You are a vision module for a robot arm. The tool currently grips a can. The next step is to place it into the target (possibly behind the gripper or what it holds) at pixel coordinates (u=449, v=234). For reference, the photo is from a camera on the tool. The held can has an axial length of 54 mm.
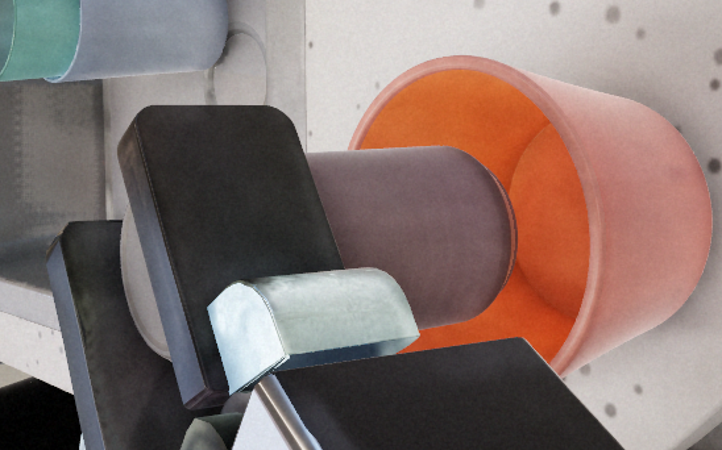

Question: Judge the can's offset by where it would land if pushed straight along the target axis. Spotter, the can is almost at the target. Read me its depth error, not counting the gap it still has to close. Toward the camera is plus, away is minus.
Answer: +5.7 mm
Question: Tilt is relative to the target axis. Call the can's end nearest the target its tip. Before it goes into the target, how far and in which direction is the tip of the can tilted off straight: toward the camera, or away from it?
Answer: 3.2° toward the camera
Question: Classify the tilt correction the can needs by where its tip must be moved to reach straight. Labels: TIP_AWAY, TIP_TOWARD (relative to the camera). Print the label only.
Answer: TIP_AWAY
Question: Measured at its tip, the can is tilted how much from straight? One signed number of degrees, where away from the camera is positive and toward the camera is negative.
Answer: -3.2°
